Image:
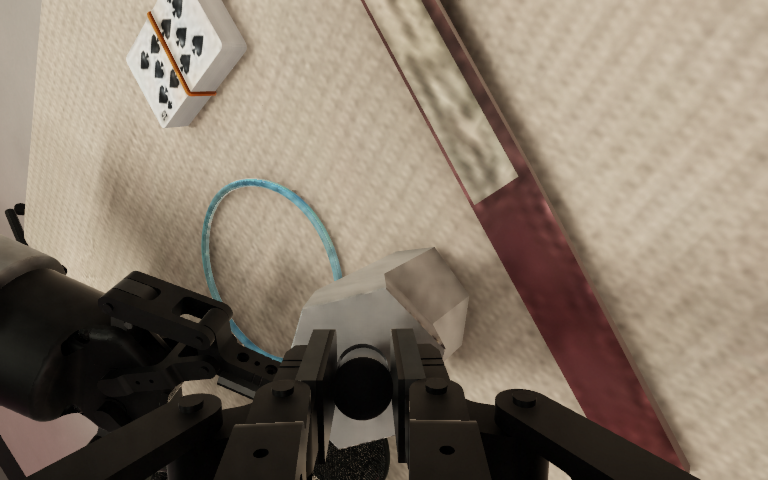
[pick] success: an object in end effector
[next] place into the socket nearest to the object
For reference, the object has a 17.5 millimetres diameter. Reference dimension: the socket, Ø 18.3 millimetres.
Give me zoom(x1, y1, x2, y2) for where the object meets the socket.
zoom(290, 300, 450, 460)
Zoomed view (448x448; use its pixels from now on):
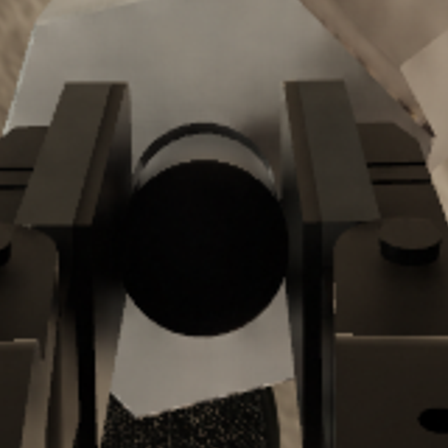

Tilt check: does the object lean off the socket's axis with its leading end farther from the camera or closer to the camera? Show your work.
Leading end at (204, 205)
30 mm back along its center line: (203, 247)
If it were straight, that would be at (198, 299)
The difference has a component of 50.1 px closer to the camera
At about 9.7 px/mm, that's 50.1 / 9.7 = 5.2 mm
Its back end leans asin(5.2 / 30) = 10° that way, so its leading end points farther from the camera
Answer: Farther

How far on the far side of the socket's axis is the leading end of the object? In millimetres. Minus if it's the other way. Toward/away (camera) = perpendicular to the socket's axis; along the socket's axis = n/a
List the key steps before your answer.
Leading end at (204, 205), socket at (202, 194)
Gap along the axis ≈ 4.9 mm
Pushed straight in, it lands at (205, 193)
Its miss has a component of 1.5 px closer to the camera
Scale that way ≈ 7.82 px/mm
Offset = 1.5 / 7.82 = 0.2 mm
Answer: -0.2

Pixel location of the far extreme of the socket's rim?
(197, 266)

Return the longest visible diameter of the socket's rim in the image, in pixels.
146 px

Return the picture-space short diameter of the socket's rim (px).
142 px

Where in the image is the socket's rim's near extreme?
(207, 122)

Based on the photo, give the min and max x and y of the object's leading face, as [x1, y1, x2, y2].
[133, 133, 275, 278]

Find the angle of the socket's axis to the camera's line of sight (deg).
17°

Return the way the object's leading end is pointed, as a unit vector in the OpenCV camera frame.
[-0.04, 0.12, 0.99]

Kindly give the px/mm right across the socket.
7.9
